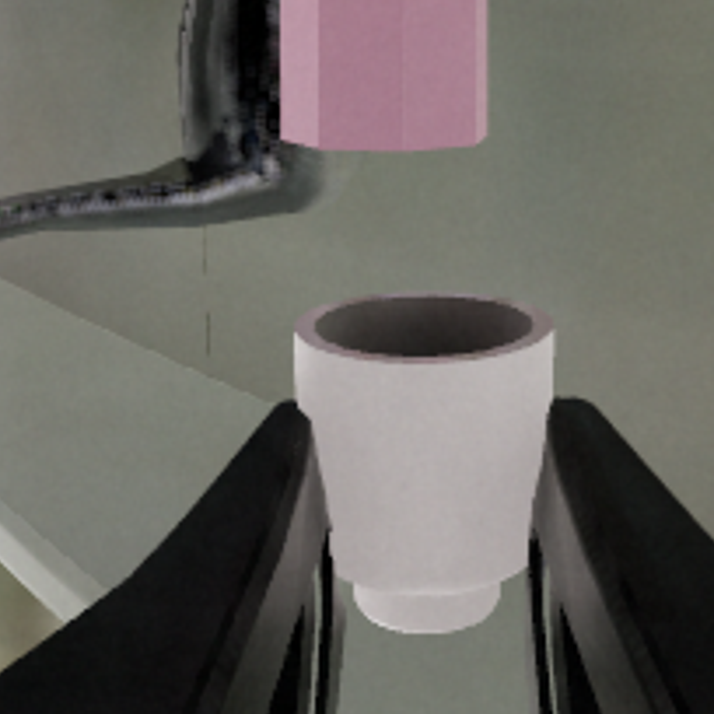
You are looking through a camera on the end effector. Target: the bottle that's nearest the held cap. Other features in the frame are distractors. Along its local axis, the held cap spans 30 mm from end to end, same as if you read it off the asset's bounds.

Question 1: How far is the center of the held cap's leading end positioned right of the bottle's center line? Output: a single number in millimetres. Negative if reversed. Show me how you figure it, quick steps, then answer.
Leading end at (423, 323), bottle at (386, 138)
Gap along the axis ≈ 17.1 mm
Pushed straight on, it lands at (422, 138)
Its miss has a component of 36.5 px right
Scale that way ≈ 11.26 px/mm
Offset = 36.5 / 11.26 = 3.2 mm
Final answer: +3.2
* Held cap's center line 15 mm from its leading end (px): (425, 472)
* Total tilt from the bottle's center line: 1 deg
